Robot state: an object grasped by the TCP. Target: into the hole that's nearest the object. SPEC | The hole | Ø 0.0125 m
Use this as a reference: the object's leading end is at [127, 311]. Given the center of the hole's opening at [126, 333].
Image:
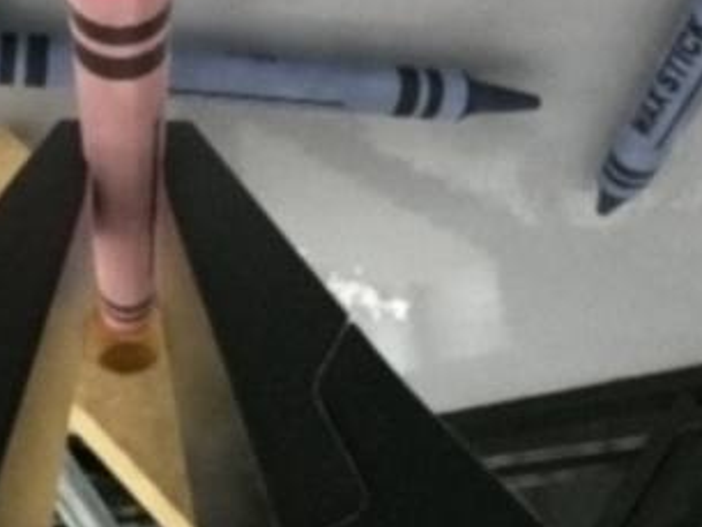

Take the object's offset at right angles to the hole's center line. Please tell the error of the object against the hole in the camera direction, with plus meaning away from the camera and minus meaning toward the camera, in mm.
+3.0 mm

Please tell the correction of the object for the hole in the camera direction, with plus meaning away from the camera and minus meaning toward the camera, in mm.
-3.0 mm
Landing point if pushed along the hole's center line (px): [128, 314]
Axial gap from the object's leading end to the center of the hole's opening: 1.2 mm
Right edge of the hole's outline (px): [167, 330]
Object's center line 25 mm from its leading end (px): [126, 245]
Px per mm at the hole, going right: 6.5
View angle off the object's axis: 19.3 degrees

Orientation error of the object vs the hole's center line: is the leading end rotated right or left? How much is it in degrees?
Left, 0.8 degrees
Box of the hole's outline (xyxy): [85, 294, 166, 374]

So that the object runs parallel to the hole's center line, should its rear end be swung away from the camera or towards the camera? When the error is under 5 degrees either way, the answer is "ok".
ok

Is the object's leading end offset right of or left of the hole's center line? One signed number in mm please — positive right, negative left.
0.5
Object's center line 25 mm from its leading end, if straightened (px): [123, 248]
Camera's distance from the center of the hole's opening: 13.1 cm
